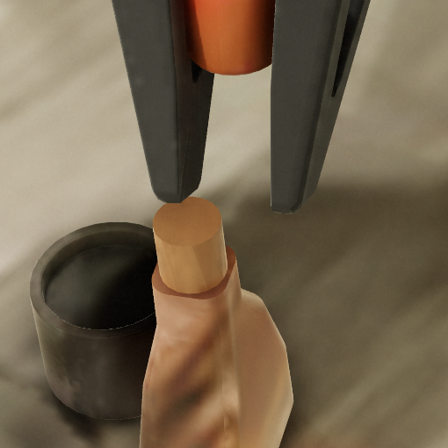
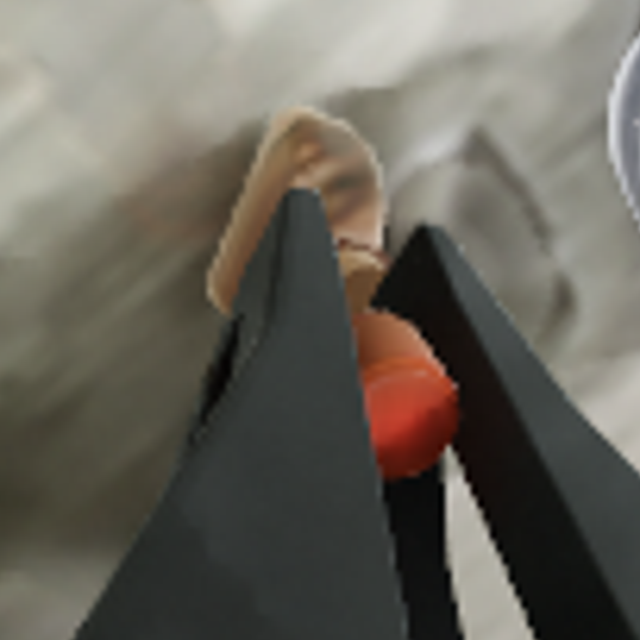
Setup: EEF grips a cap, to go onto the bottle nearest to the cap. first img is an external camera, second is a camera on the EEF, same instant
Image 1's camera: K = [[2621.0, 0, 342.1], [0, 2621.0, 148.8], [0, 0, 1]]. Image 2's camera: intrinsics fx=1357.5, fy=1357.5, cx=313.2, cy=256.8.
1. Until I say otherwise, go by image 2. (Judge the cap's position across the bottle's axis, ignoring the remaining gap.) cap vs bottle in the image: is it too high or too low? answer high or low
high
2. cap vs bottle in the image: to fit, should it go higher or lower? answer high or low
low
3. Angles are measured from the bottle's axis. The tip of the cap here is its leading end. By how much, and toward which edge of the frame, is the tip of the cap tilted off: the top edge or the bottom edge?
4° toward the top edge
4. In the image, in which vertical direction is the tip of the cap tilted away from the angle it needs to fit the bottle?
Up
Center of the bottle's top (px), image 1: (187, 221)
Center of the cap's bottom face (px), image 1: (236, 48)
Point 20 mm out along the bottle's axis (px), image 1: (172, 114)
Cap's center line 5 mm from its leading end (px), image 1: (233, 17)
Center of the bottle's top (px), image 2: (368, 302)
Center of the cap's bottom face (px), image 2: (363, 367)
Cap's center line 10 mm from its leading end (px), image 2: (389, 408)
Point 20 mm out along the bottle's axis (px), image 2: (416, 351)
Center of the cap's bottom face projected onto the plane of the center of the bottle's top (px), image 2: (295, 285)
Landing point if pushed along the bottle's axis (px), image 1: (256, 225)
